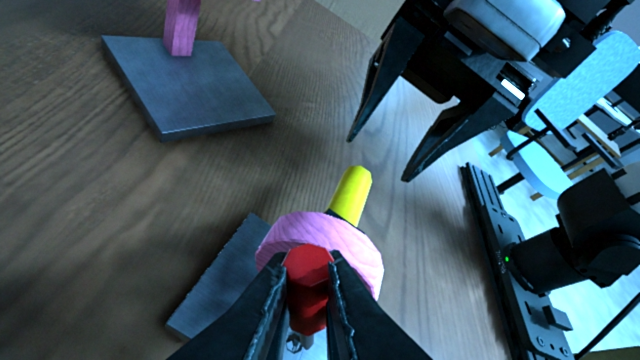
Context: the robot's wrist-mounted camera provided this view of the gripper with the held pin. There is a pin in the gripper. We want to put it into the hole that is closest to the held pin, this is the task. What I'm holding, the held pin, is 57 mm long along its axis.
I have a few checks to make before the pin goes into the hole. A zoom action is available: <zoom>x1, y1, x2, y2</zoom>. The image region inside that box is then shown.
<zoom>250, 250, 360, 360</zoom>
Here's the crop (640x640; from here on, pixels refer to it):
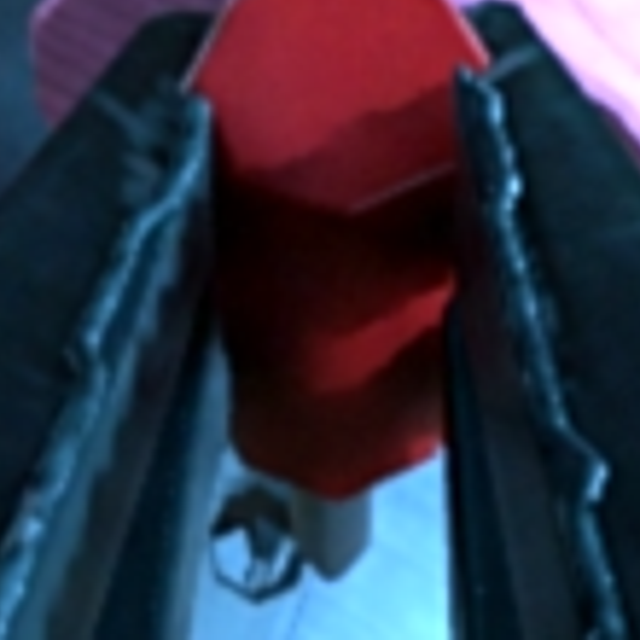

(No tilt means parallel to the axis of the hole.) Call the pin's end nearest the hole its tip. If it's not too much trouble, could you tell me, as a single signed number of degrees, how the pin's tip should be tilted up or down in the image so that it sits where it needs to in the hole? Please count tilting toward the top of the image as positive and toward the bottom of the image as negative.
+21°

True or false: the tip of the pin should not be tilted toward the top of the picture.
False

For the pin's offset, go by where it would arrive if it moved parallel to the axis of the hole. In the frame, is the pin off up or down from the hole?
down

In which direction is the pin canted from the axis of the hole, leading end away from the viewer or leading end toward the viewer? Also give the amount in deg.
away, 19 deg

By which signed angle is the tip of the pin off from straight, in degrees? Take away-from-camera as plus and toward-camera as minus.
+19°

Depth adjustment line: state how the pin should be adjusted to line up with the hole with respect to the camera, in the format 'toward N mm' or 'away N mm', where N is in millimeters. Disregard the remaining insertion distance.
away 2 mm

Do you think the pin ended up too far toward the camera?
Yes

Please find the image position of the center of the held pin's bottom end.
[331, 565]

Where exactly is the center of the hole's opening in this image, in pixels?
[259, 533]

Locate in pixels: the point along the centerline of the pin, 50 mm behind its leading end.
[340, 153]

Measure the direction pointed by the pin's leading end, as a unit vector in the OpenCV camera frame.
[-0.04, 0.79, 0.61]

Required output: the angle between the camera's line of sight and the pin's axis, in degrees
22 deg

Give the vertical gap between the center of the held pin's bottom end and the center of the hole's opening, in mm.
14 mm

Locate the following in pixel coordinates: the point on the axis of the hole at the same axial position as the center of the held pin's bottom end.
[337, 499]

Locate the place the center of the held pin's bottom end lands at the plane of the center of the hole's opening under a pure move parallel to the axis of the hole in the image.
[252, 595]

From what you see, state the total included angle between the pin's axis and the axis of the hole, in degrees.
28 deg
